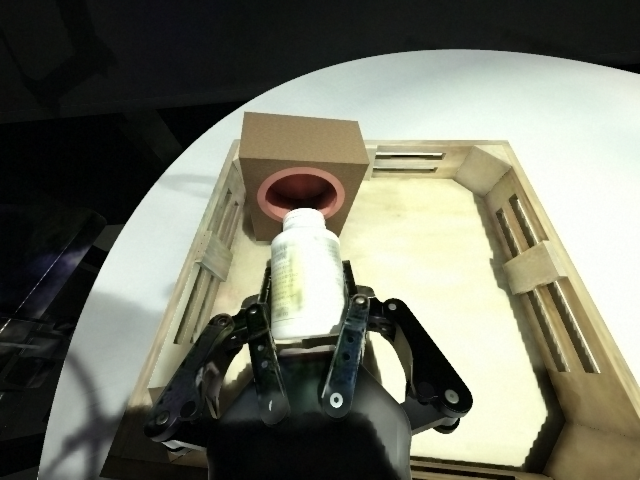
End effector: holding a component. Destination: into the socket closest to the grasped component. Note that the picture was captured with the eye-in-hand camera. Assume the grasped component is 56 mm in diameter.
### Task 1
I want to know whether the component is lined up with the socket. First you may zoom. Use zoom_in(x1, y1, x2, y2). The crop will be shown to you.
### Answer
zoom_in(130, 130, 420, 420)
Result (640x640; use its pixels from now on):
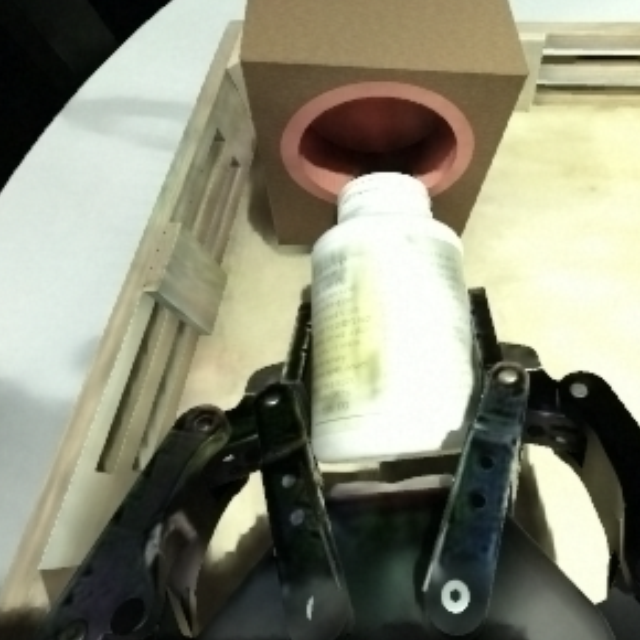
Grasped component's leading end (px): (383, 196)
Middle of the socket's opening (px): (379, 156)
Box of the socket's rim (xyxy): [298, 96, 457, 201]
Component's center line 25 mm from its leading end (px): (387, 253)
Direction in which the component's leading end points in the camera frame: [-0.09, -0.90, 0.43]
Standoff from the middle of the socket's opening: 2.5 mm
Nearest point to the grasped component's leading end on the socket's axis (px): (379, 161)
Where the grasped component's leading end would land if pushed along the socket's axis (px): (383, 191)
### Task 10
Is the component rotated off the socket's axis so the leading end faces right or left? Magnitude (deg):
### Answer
0°
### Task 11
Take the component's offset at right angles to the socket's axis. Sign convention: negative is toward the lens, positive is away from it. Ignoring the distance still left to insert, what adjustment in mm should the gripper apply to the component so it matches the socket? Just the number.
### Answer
-21.6
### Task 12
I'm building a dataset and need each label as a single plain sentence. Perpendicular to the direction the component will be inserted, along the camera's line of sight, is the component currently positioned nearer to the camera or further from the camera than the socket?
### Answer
It is positioned further from the camera.
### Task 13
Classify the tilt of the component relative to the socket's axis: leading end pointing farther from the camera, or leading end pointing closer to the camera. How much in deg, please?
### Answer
4° closer
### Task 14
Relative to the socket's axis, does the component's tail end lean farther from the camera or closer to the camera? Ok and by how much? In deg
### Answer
4° farther
